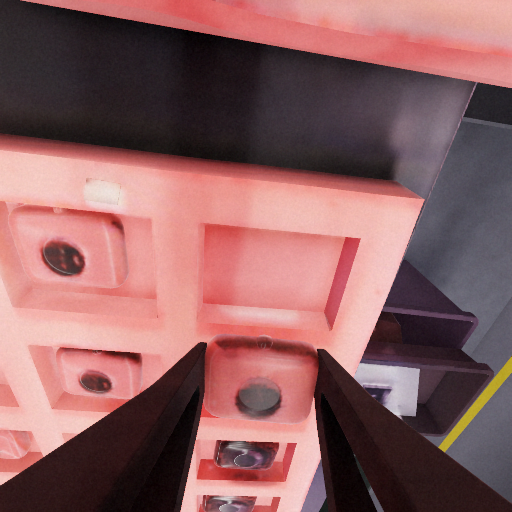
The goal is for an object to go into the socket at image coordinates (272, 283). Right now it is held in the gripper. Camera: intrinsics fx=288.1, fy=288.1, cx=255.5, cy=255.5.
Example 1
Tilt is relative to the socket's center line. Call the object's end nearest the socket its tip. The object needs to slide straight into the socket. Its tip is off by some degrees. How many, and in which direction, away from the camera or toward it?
8 degrees, away from the camera.
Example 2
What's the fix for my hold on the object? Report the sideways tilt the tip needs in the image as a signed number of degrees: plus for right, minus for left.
-2°
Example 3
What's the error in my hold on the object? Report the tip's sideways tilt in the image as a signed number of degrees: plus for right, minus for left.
2°
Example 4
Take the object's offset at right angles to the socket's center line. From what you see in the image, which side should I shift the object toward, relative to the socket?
The right
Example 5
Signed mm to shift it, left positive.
-8 mm
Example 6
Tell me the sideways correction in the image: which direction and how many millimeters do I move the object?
Right, 8 mm
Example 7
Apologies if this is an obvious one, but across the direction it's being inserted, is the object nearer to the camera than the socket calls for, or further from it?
further
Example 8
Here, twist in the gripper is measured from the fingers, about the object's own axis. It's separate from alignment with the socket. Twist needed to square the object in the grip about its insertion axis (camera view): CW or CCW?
CCW
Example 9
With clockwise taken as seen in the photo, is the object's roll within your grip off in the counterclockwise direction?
No
